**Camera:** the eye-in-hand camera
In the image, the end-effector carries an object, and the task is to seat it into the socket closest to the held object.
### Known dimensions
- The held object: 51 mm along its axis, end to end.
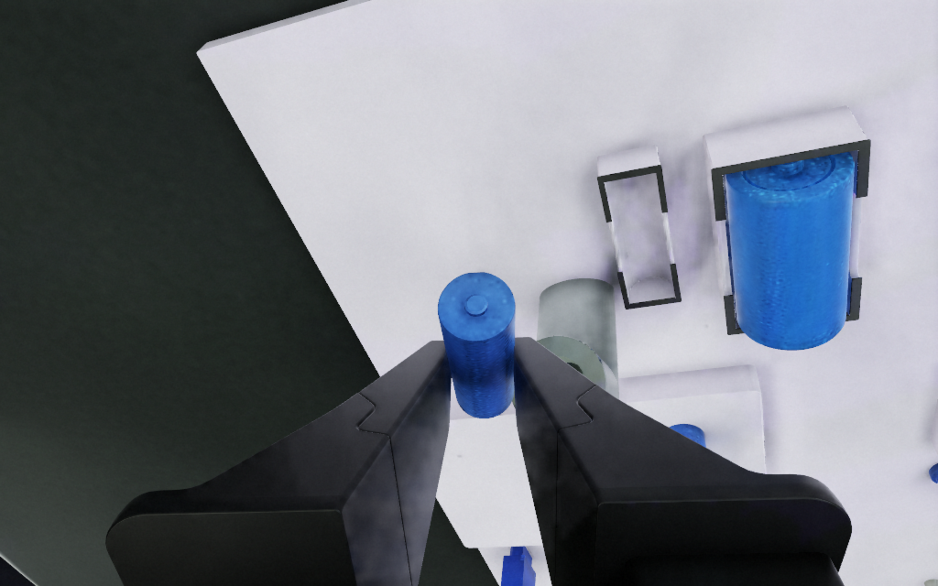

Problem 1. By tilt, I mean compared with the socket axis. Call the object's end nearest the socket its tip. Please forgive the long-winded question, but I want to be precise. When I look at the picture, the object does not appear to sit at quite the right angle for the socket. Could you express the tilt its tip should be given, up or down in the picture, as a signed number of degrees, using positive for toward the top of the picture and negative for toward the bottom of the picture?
+12°
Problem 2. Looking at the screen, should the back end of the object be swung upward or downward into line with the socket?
downward
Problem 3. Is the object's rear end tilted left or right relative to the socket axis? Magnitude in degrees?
right, 15°
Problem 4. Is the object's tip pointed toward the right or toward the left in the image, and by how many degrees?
Toward the left, 15°
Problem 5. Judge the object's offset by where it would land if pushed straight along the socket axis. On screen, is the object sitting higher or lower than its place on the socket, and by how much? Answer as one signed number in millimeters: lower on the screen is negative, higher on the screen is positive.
-4.3 mm
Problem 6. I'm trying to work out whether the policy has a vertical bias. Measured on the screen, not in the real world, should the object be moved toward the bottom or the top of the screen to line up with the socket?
Top
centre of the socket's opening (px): [556, 383]
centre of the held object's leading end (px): [484, 391]
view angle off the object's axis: 19°
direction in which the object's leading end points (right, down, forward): [0.06, 0.45, 0.89]
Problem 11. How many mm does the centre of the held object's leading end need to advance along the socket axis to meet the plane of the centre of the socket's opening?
Can't tell exactly from nearly end-on: roughly 10 to 30 mm. A look from the side would help.
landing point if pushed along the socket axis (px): [510, 400]
